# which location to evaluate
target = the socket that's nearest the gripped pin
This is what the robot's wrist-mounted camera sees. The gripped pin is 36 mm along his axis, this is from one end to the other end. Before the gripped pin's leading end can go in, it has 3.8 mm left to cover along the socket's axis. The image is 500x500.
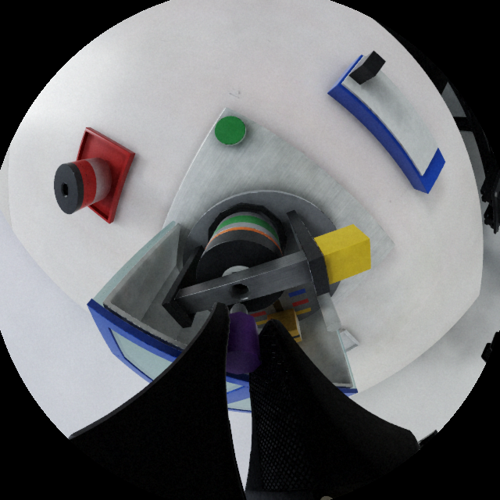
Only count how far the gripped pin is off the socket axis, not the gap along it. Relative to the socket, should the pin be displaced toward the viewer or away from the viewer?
Toward the viewer
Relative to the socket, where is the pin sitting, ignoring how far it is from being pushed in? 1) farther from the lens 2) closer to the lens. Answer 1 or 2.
1
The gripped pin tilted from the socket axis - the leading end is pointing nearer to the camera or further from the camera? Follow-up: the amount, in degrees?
Further, 10°
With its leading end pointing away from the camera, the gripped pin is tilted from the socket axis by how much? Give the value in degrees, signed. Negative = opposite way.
10
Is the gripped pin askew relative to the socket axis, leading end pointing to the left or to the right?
Left
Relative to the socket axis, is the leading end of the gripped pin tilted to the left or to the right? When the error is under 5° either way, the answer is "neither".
neither
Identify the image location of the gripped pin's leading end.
(238, 307)
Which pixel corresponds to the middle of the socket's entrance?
(239, 292)
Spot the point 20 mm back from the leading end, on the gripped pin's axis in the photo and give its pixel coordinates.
(238, 334)
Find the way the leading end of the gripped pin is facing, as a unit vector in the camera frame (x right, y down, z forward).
[-0.04, -0.33, 0.94]
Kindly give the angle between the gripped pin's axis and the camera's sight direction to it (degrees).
38°
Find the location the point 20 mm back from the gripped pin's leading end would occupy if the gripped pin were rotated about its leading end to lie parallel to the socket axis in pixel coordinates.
(235, 338)
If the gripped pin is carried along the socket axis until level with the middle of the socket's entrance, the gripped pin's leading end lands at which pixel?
(239, 302)
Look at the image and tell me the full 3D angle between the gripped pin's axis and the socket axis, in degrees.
10°
